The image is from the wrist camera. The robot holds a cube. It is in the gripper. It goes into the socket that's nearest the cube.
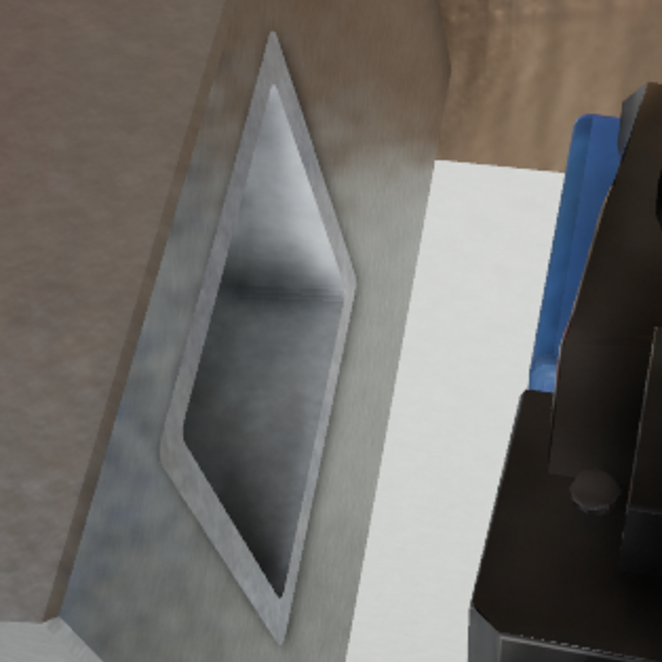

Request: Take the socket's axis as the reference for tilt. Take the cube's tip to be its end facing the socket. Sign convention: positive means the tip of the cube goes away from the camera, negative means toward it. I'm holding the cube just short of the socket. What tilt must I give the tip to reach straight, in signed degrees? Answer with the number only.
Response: 5

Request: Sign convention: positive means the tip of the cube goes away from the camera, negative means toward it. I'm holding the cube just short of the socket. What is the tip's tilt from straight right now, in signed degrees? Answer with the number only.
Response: -5

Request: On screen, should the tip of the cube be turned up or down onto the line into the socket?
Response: down

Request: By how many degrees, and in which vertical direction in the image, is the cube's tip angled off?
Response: 5° up

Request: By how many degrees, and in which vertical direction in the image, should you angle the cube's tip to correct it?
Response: 5° down
